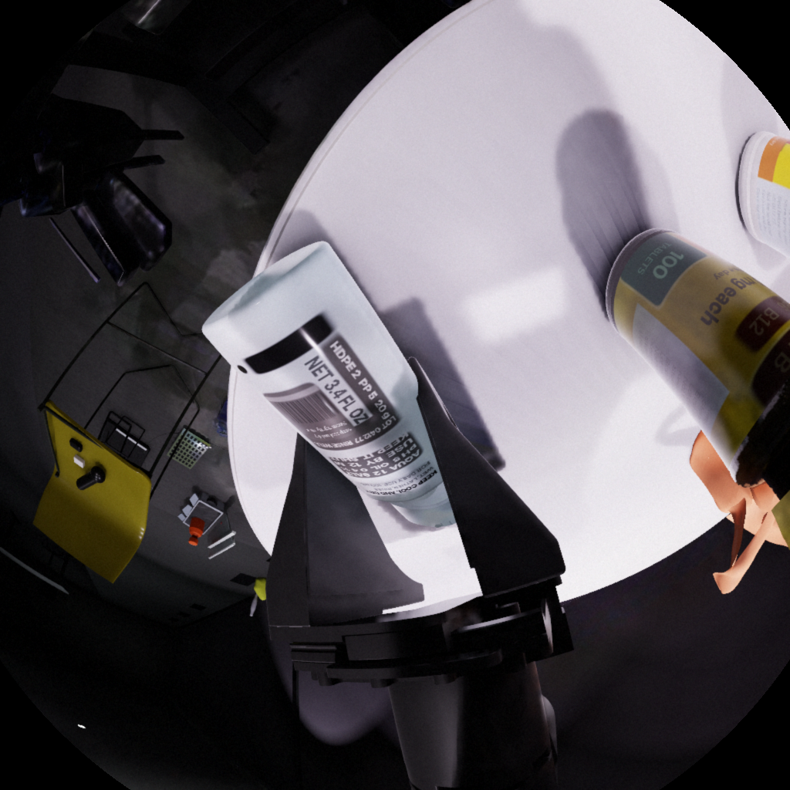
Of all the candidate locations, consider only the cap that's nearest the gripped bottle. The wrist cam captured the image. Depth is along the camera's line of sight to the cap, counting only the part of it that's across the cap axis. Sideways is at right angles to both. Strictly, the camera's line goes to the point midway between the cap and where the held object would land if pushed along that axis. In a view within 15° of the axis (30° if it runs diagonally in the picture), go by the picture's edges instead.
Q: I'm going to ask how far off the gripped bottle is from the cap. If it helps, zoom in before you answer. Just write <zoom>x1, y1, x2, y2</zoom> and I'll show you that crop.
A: <zoom>340, 380, 530, 570</zoom>
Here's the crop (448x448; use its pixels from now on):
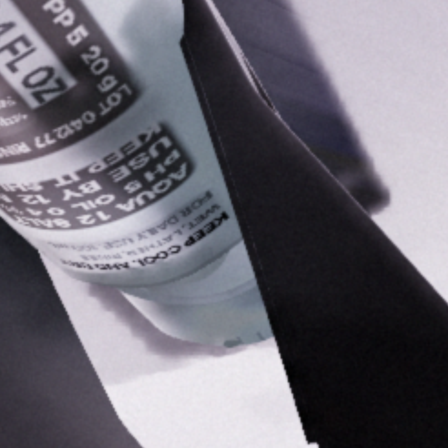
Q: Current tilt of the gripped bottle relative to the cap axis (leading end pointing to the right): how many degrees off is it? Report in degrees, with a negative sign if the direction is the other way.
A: 1.6
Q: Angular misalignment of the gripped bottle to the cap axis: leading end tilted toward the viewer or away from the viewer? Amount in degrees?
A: Away, 0.7°
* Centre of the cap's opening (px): (214, 233)
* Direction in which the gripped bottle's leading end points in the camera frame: [0.45, 0.64, 0.62]
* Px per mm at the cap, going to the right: 5.2
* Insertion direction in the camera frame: [0.43, 0.67, 0.61]
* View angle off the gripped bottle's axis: 36.7°
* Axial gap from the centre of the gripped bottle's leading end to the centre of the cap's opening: 0.4 mm
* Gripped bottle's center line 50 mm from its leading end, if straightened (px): (64, 79)
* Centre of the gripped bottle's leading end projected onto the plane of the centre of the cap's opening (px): (191, 243)
